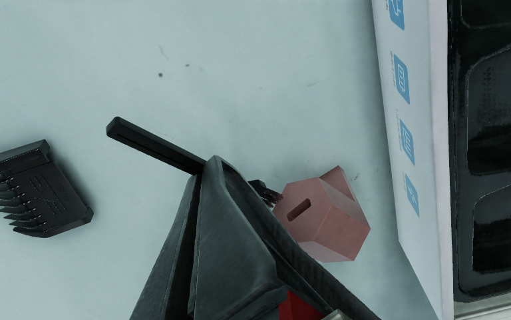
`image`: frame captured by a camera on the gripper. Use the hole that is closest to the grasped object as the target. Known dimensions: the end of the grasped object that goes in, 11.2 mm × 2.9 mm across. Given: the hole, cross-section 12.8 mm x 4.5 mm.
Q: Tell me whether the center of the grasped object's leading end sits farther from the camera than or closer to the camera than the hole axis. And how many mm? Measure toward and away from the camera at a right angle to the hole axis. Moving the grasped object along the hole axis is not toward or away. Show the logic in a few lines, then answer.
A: Leading end at (274, 203), hole at (298, 210)
Gap along the axis ≈ 5.7 mm
Pushed straight in, it lands at (282, 208)
Its miss has a component of 15.0 px farther from the camera
Scale that way ≈ 1.74 px/mm
Offset = 15.0 / 1.74 = 8.6 mm
=> Farther, 8.6 mm

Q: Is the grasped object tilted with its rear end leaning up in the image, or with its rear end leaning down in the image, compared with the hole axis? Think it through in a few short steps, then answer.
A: Leading end at (274, 203)
50 mm back along its center line: (185, 161)
If it were straight, that would be at (185, 156)
The difference has a component of 3.9 px down in the image
At about 2.88 px/mm, that's 3.9 / 2.88 = 1.4 mm
Its rear end leans asin(1.4 / 50) = 2° that way, so its leading end points up in the image
=> Down

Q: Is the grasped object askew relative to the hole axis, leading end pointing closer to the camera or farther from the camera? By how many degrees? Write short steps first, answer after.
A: Leading end at (274, 203)
50 mm back along its center line: (185, 161)
If it were straight, that would be at (185, 156)
The difference has a component of 2.6 px closer to the camera
At about 1.52 px/mm, that's 2.6 / 1.52 = 1.7 mm
Its rear end leans asin(1.7 / 50) = 2° that way, so its leading end points farther from the camera
=> Farther, 2 deg
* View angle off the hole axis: 42 deg
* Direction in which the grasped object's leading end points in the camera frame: [0.65, 0.37, 0.67]
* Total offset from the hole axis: 9.0 mm
